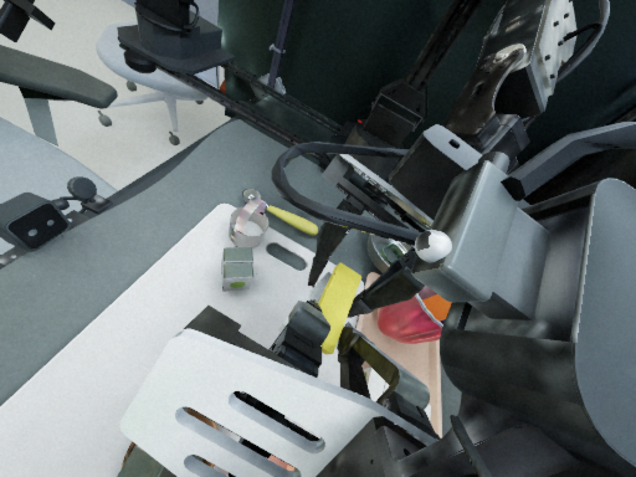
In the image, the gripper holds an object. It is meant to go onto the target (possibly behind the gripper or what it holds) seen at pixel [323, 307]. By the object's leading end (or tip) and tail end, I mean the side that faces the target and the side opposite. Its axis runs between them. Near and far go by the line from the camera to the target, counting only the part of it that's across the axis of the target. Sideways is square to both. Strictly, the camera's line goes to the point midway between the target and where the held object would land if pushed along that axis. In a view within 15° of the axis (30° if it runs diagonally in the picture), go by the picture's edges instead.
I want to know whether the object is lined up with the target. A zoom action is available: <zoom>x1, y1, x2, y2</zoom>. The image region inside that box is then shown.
<zoom>250, 240, 420, 410</zoom>
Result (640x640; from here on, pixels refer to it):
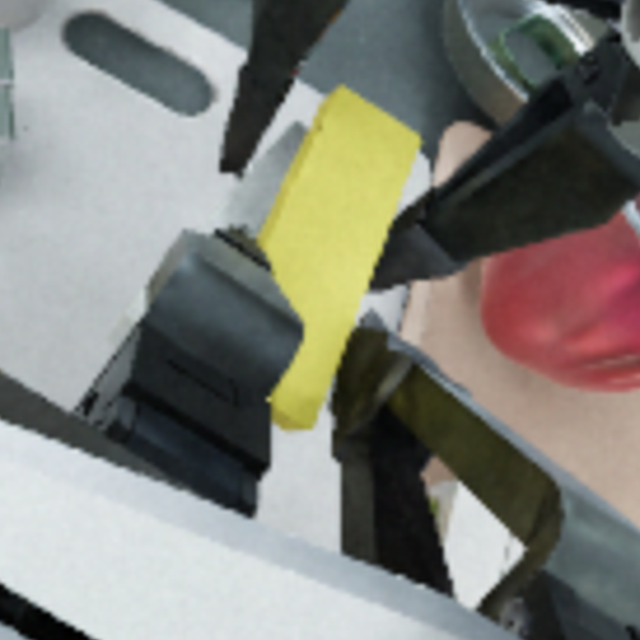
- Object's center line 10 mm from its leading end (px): (329, 238)
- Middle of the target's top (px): (278, 256)
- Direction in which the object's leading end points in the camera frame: [-0.40, 0.47, 0.78]
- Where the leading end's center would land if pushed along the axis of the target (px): (291, 264)
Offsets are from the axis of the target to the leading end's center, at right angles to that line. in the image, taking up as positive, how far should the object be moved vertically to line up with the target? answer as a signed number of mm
+3.4 mm
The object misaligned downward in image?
Yes
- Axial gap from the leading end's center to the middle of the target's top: 10.3 mm
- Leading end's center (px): (309, 250)
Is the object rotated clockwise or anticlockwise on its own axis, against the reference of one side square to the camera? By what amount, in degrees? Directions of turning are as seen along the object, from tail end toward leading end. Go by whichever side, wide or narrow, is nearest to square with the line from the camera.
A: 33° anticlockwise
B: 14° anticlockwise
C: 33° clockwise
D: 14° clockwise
A
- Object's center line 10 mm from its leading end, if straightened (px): (328, 234)
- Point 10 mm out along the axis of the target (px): (295, 241)
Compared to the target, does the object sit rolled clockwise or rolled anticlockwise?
Anticlockwise
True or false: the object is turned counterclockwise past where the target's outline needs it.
True
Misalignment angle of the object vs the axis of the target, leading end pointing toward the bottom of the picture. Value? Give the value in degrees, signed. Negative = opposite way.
-5
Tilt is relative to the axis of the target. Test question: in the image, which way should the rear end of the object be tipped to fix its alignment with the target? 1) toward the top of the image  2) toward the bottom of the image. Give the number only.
1
